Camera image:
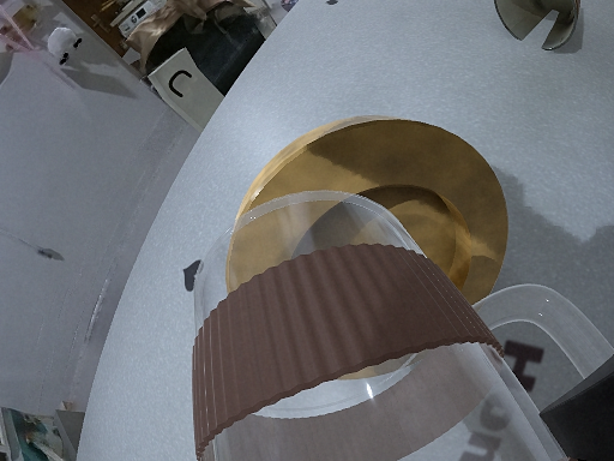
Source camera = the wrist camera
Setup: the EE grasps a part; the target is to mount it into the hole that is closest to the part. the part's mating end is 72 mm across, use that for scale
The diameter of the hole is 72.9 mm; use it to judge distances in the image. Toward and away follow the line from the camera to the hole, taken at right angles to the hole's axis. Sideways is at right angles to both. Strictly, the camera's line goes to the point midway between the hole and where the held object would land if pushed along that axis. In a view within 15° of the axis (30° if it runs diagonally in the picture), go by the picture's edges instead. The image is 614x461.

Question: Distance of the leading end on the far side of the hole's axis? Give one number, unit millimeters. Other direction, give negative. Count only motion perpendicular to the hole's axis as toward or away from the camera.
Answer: -13.6
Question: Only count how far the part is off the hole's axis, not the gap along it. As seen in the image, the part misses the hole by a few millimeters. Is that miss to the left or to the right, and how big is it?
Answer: To the left, 25.6 mm
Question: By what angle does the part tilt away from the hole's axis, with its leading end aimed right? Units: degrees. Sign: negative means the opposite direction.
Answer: -4
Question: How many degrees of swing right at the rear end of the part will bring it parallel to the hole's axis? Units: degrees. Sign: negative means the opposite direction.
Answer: -4
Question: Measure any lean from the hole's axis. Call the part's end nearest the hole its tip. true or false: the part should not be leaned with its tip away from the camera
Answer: false
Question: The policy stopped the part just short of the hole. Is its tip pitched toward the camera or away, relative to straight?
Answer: Its tip is pitched toward the camera.
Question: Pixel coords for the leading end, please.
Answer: (310, 296)
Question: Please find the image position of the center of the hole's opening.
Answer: (386, 282)
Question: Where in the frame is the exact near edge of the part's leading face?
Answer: (260, 202)
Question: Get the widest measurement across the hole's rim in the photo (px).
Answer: 198 px
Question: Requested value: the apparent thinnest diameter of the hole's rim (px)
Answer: 153 px
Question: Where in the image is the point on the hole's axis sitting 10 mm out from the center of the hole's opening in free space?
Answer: (396, 299)
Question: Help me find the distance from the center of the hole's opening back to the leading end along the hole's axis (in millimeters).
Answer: 7.5 mm
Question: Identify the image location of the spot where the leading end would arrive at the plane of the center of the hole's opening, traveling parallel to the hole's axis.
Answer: (307, 282)
